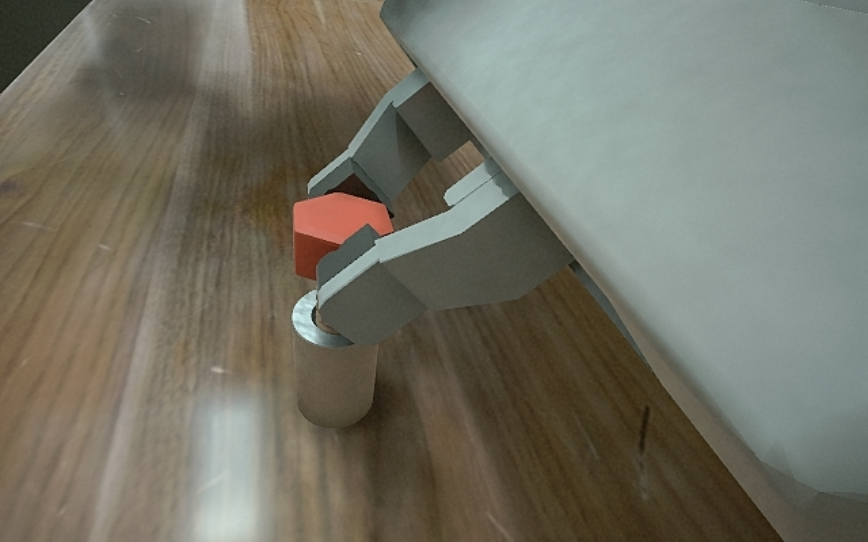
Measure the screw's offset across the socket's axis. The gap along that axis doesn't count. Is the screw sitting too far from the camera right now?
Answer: No
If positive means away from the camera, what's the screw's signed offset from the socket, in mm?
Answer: -6.3 mm
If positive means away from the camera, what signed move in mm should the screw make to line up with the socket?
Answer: +6.3 mm
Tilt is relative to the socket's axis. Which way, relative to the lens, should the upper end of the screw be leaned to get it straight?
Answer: Toward the lens
